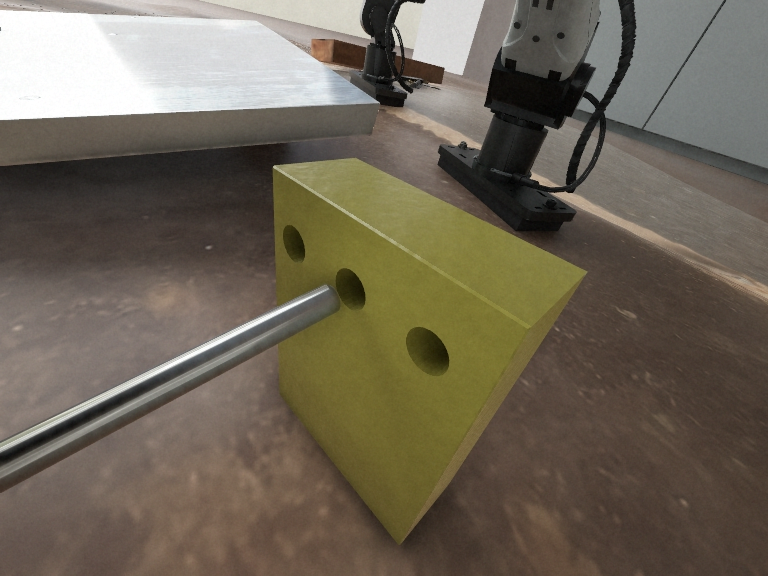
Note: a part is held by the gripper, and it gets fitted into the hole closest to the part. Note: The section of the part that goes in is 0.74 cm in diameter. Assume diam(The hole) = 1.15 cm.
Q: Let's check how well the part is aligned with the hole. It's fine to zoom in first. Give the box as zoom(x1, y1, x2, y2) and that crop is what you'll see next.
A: zoom(210, 180, 380, 350)
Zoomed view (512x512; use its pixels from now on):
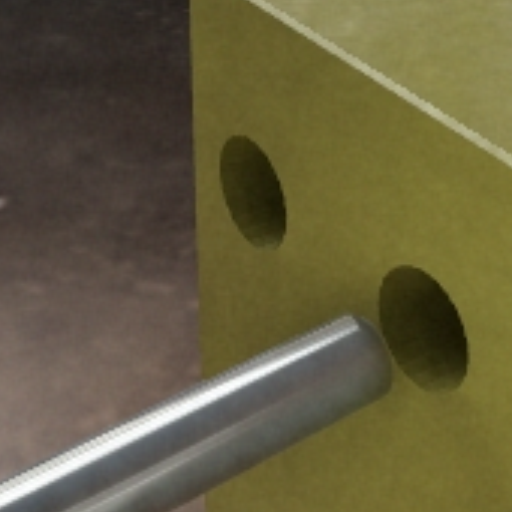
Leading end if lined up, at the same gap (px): [376, 350]
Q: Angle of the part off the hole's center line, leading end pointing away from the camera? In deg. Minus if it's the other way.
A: -12.9
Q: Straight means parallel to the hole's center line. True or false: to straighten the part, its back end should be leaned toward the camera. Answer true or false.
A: true
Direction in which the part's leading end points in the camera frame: [0.79, -0.43, 0.45]
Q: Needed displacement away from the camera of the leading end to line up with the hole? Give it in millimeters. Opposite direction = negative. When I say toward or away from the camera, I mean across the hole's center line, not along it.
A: 0.2
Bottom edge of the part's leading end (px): [398, 389]
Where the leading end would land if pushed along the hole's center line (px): [422, 329]
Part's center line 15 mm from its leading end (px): [203, 437]
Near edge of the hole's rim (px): [459, 314]
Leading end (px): [377, 348]
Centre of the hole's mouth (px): [421, 331]
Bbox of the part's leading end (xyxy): [352, 306, 402, 389]
